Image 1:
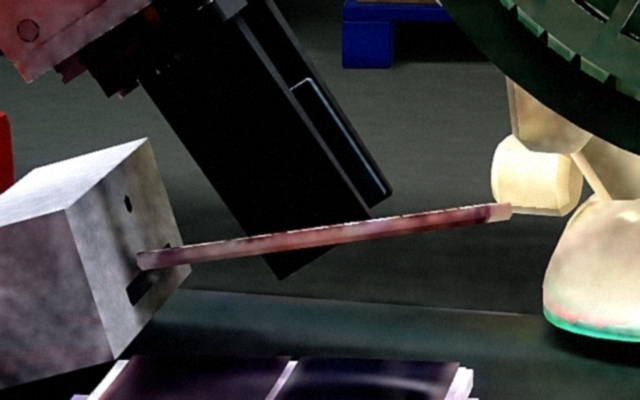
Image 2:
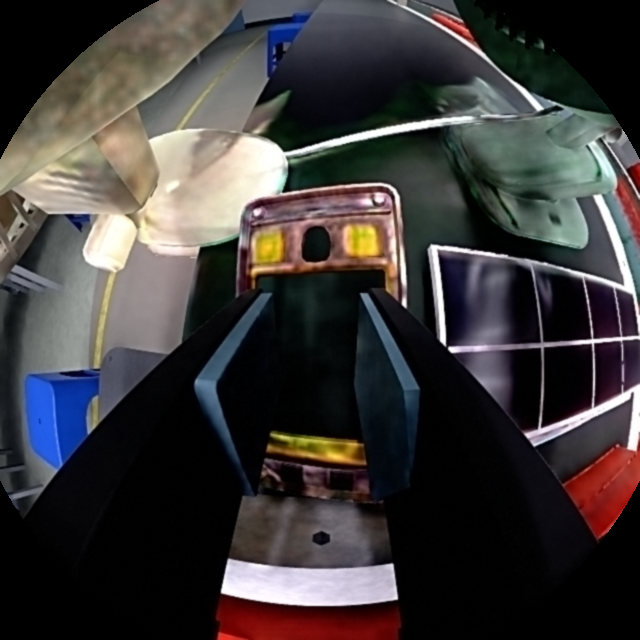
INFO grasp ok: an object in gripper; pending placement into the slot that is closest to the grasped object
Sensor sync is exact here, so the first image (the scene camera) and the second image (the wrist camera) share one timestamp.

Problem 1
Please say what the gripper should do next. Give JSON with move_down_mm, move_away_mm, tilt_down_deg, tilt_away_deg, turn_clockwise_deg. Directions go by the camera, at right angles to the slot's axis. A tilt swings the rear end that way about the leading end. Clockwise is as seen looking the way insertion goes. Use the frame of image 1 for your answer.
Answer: {"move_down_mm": 3.4, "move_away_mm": -1.2, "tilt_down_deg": -7, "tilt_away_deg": -1, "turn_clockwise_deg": -13}
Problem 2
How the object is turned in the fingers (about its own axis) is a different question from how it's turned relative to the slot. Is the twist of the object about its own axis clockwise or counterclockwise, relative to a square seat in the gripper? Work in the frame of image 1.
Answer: Clockwise
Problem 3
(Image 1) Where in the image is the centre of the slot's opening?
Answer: [151, 273]
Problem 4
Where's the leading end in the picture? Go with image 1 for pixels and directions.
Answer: [157, 259]
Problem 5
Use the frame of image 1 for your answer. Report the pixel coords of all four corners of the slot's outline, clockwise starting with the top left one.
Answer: [169, 241], [175, 260], [132, 308], [125, 288]
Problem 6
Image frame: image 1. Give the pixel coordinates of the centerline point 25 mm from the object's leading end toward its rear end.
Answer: [245, 247]
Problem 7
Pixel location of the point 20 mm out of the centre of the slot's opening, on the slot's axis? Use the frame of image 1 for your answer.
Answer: [219, 255]
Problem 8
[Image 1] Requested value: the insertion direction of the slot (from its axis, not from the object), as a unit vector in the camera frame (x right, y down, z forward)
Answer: [-0.94, 0.25, 0.23]
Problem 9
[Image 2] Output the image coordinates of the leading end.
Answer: [316, 493]
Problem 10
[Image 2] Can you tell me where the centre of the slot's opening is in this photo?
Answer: [322, 492]
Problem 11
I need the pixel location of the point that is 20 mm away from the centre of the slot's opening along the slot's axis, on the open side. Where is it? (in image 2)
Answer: [321, 448]
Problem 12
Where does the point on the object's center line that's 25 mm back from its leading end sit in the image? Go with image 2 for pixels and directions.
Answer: [315, 428]
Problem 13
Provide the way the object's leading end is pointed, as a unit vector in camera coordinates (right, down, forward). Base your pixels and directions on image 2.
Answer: [0.00, 1.00, -0.01]
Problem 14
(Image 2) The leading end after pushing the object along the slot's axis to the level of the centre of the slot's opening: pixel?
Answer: [316, 498]
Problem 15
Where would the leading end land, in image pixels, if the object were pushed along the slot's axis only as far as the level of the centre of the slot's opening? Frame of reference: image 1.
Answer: [149, 261]
